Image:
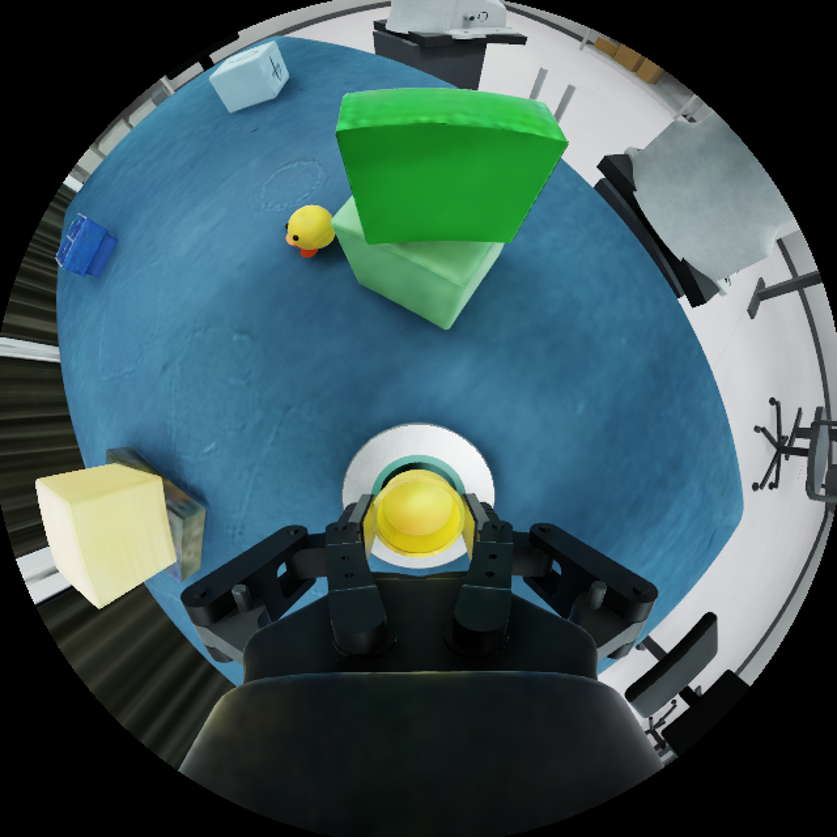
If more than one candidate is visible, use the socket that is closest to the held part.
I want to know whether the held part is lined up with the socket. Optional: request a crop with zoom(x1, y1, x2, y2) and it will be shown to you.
zoom(330, 420, 490, 580)
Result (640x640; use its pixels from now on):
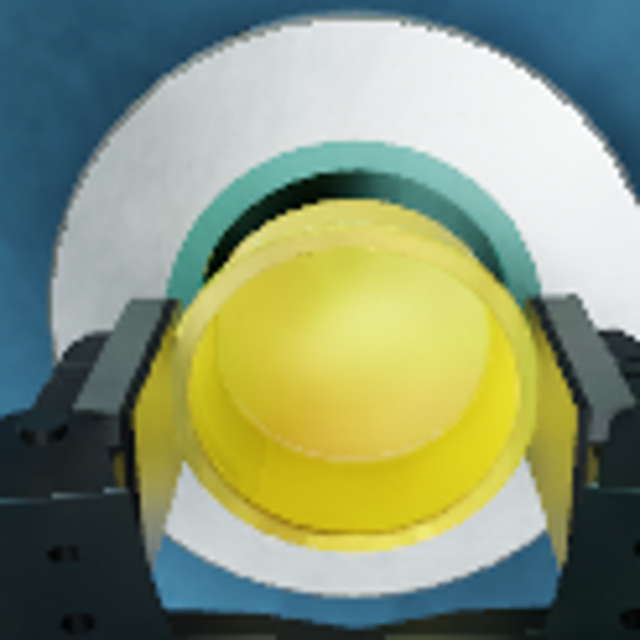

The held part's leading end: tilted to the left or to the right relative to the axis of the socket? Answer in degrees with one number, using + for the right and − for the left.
0

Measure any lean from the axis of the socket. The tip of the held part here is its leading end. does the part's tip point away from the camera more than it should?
no

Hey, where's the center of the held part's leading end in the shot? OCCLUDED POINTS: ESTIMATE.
[353, 338]

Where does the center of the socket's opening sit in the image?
[354, 329]

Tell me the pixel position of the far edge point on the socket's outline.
[359, 476]

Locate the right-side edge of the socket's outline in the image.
[515, 321]

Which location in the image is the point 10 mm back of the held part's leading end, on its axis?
[353, 371]

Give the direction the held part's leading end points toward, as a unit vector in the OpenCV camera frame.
[-0.01, -0.15, 0.99]

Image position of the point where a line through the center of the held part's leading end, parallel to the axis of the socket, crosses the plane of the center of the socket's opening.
[352, 329]

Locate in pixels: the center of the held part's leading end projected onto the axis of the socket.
[354, 337]

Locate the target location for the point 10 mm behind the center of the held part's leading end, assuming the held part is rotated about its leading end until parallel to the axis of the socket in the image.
[353, 362]

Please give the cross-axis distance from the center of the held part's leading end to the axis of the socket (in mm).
0.3

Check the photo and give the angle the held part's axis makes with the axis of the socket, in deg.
7
